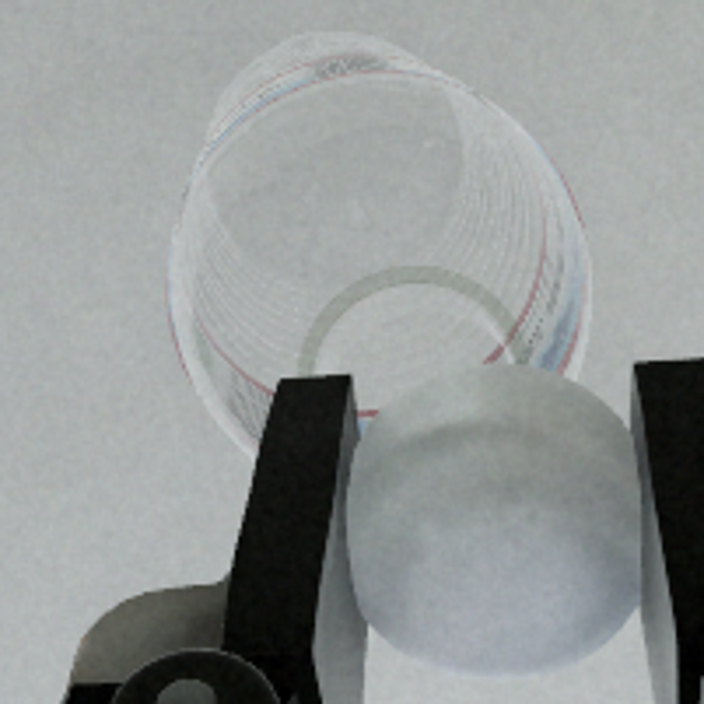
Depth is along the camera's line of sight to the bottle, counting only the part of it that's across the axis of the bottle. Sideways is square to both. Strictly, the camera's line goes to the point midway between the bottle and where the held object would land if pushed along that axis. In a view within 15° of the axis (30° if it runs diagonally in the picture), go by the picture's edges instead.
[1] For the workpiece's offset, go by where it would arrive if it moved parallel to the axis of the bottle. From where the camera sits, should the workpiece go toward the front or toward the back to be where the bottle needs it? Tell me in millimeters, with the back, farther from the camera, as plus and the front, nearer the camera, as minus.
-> -1 mm
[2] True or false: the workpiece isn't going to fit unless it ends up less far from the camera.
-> True
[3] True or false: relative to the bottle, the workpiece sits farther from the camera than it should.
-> True
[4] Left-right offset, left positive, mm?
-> -3 mm
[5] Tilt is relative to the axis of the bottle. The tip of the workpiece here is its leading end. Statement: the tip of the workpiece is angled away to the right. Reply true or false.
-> true
